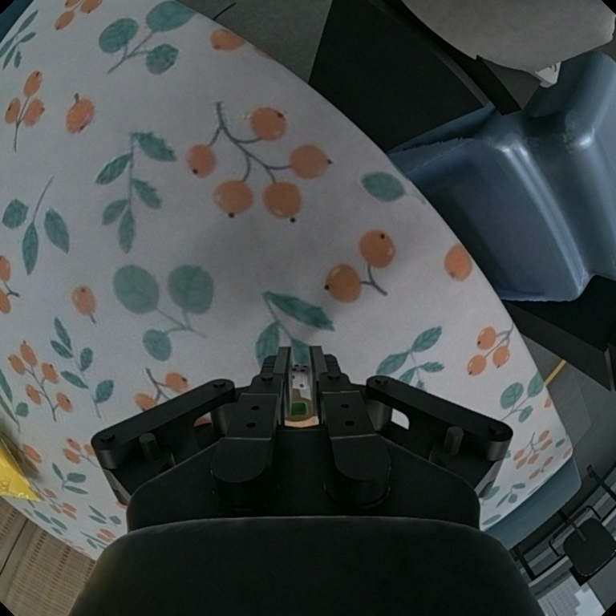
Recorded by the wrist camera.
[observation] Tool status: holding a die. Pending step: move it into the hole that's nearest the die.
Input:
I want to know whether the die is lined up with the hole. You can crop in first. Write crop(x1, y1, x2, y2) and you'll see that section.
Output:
crop(260, 360, 360, 460)
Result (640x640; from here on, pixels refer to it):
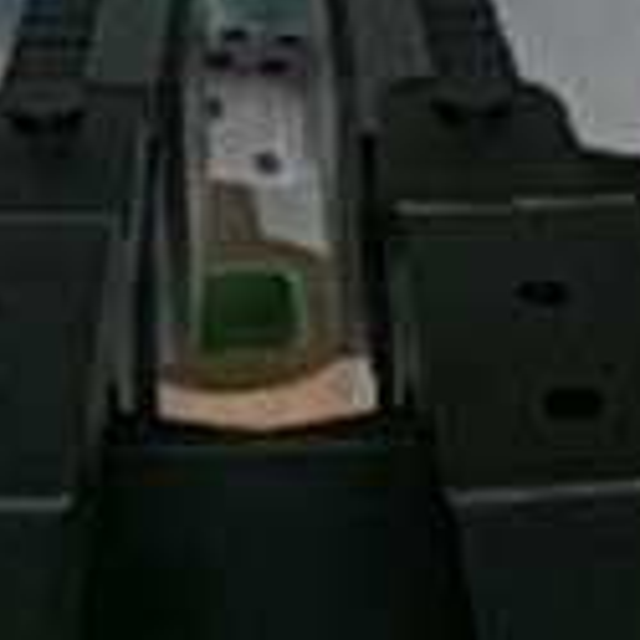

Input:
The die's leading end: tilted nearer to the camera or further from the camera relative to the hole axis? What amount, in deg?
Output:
2° nearer

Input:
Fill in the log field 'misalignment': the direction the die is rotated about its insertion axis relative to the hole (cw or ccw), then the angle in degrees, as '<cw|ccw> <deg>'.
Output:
cw 20

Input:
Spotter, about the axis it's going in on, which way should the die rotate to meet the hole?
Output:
Counterclockwise

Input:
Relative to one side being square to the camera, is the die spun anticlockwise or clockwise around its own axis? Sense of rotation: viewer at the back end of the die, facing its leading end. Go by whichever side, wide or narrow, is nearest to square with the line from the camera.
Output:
Clockwise

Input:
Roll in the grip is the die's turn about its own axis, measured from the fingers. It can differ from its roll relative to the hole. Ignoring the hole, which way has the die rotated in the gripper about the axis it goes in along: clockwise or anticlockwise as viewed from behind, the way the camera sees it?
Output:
clockwise

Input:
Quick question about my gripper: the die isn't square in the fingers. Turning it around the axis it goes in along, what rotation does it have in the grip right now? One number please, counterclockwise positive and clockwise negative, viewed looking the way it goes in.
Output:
-16°
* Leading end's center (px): [258, 158]
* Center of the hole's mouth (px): [232, 310]
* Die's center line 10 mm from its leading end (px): [255, 59]
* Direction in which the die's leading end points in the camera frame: [0.02, 0.96, 0.29]
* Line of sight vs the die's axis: 58°
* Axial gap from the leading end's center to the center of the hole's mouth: 1.5 cm
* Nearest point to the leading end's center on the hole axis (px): [227, 172]
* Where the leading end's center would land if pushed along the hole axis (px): [261, 295]
